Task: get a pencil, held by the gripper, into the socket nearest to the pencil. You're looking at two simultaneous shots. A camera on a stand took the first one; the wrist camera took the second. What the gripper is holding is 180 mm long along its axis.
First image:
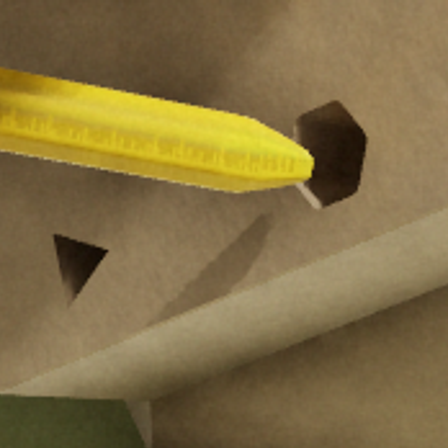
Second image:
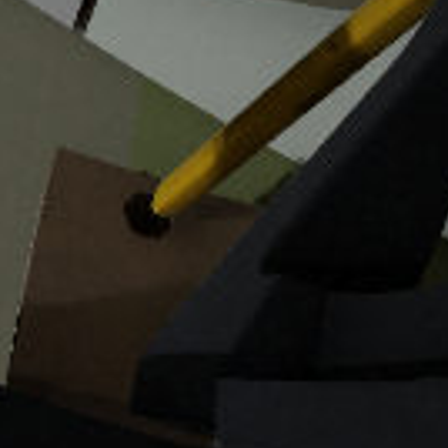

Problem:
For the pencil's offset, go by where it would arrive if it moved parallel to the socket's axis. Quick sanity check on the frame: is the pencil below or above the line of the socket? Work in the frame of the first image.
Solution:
Below
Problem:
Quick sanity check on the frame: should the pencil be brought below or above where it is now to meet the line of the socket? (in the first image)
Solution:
Above
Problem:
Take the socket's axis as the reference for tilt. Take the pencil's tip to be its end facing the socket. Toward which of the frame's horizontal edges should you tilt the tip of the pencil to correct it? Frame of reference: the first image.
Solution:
Toward the top edge
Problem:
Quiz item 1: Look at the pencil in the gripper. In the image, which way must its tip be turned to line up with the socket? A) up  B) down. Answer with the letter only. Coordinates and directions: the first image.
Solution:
A
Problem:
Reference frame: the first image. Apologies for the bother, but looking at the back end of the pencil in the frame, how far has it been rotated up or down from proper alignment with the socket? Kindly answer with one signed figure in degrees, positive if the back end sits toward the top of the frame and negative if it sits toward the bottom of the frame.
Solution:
+2°
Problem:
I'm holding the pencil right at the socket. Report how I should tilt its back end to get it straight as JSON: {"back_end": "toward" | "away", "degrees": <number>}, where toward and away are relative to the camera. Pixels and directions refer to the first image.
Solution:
{"back_end": "toward", "degrees": 14}
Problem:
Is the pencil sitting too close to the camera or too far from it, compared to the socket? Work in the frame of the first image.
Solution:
Too far
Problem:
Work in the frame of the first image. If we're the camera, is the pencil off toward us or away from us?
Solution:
away from us
